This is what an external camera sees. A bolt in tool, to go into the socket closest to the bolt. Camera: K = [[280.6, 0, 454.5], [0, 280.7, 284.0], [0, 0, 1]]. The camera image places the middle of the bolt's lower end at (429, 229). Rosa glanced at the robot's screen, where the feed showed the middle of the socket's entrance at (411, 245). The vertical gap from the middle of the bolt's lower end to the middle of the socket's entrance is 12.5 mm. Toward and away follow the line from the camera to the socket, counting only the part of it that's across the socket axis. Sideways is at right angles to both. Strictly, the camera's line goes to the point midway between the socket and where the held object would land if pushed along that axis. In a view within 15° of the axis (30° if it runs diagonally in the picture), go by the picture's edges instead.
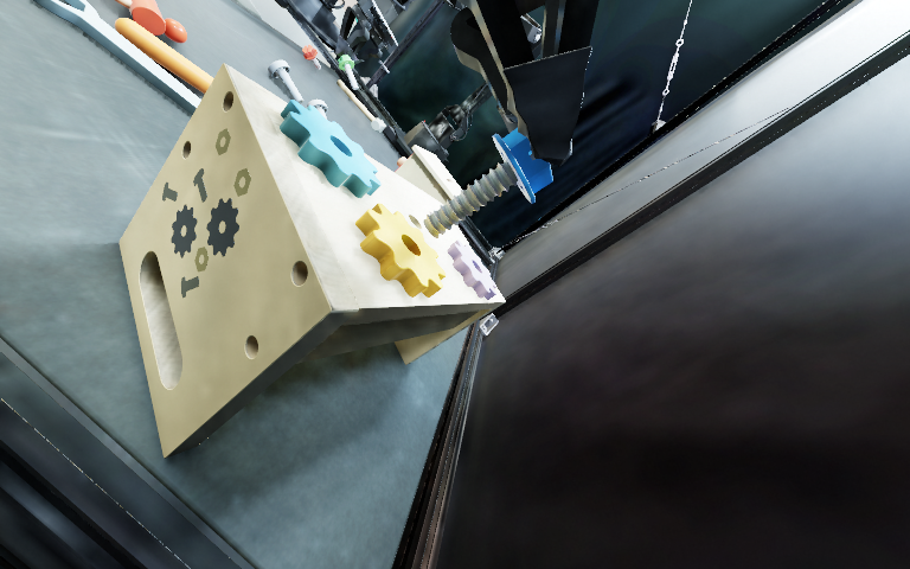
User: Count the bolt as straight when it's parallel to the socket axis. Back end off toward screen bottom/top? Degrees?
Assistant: Toward screen bottom, 6°
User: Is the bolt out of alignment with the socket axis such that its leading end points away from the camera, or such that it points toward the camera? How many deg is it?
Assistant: 1° toward
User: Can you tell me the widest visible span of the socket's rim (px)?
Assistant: 27
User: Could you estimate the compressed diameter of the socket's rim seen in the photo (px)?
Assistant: 10
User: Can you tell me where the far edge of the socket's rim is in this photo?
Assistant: (415, 242)
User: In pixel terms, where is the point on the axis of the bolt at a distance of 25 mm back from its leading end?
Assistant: (472, 200)
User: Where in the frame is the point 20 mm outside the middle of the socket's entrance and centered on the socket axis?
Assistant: (440, 219)
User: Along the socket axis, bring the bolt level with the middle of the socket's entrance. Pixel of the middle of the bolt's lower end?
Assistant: (411, 245)
